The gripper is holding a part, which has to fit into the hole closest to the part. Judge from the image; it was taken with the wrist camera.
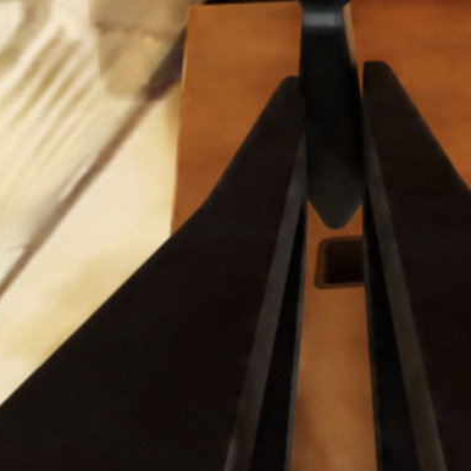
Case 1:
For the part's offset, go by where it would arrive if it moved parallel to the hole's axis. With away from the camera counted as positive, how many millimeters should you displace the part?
4.3 mm
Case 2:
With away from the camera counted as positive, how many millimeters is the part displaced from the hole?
-4.3 mm
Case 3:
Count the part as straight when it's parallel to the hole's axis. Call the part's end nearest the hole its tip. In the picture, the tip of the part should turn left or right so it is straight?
left
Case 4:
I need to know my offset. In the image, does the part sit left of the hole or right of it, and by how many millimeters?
Left of it, 2.6 mm
